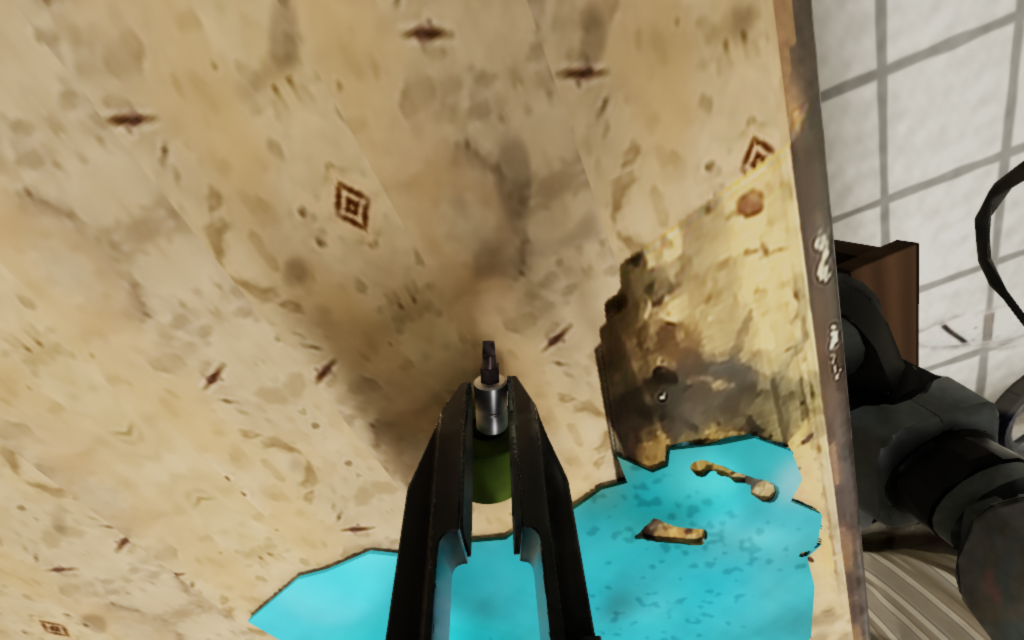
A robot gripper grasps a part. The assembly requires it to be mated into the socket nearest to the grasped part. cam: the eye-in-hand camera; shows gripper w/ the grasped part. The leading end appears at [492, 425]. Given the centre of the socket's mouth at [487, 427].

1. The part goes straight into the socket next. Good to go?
No. Shift the part 2 mm left and 3 mm away from the camera. Then guide it straight in.
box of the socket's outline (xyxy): [467, 414, 507, 440]
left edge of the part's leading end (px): [476, 427]
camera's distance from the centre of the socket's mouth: 14.2 cm
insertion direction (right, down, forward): [0.02, 0.93, 0.37]
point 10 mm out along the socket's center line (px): [486, 405]
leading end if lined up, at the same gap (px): [487, 421]
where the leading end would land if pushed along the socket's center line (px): [492, 432]
